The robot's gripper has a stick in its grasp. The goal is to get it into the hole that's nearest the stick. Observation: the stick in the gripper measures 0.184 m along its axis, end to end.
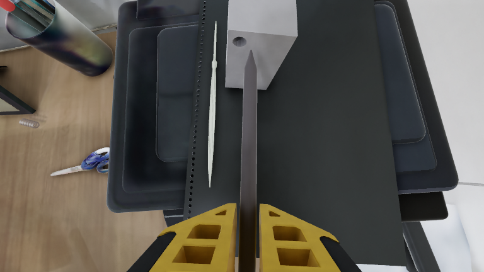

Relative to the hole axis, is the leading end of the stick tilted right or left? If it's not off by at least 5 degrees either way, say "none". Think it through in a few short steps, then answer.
Leading end at [251, 49]
50 mm back along its center line: [249, 124]
If it were straight, that would be at [250, 126]
The difference has a component of 1.2 px left
At about 1.73 px/mm, that's 1.2 / 1.73 = 0.7 mm
Its rear end leans asin(0.7 / 50) = 1° that way, so its leading end points right
Answer: none

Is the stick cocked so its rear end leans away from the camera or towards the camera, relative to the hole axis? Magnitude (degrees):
towards, 4 degrees

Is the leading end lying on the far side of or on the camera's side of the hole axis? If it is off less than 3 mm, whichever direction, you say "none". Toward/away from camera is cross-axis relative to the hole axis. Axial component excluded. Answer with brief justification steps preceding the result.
Leading end at [251, 49], hole at [239, 41]
Gap along the axis ≈ 11.4 mm
Pushed straight in, it lands at [251, 33]
Its miss has a component of 8.2 px towards the camera
Scale that way ≈ 1.09 px/mm
Offset = 8.2 / 1.09 = 7.5 mm
Answer: camera's side
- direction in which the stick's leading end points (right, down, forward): [0.03, -0.97, 0.24]
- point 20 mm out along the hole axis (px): [239, 68]
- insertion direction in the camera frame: [0.01, -0.98, 0.18]
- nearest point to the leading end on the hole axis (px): [239, 56]
